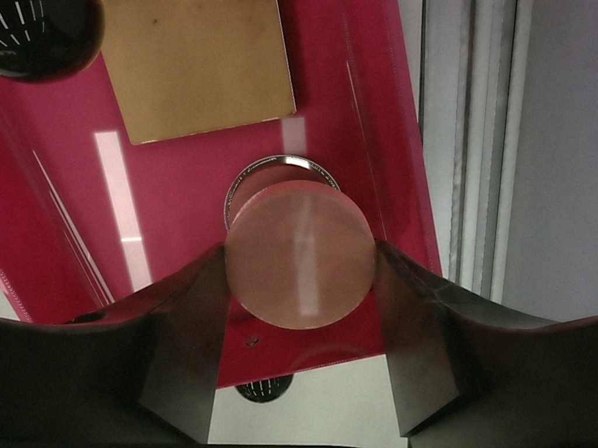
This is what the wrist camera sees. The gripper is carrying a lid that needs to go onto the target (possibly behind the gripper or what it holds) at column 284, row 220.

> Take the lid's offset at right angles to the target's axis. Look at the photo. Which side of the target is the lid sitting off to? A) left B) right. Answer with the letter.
B
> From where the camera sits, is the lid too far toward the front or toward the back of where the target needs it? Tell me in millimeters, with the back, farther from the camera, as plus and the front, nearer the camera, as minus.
+4 mm
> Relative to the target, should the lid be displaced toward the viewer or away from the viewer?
Toward the viewer
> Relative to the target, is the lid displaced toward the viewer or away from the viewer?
Away from the viewer
